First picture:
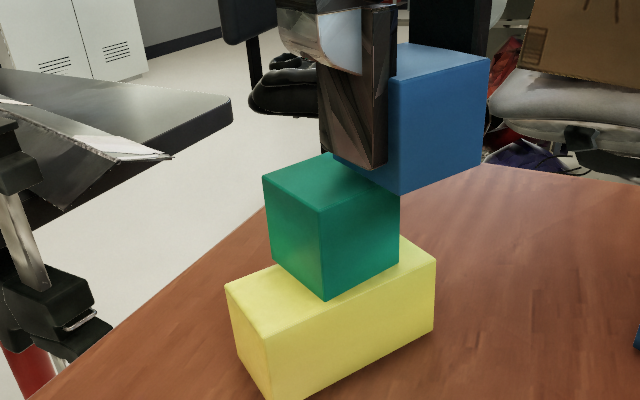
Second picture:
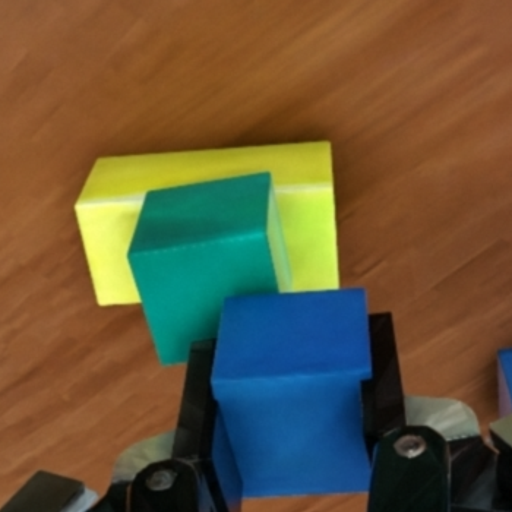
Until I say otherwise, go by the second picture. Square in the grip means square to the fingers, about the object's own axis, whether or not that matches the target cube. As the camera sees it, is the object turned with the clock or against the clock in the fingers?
with
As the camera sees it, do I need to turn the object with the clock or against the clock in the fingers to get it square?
against
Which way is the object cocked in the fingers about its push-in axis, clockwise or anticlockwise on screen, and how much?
clockwise, 6°
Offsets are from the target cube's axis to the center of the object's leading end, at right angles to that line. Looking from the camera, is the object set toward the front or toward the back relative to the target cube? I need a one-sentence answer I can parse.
It is set toward the back.
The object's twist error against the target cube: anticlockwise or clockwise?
The twist error is clockwise.
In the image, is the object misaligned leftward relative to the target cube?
No
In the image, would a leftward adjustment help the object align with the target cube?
Yes
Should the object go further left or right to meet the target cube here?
left
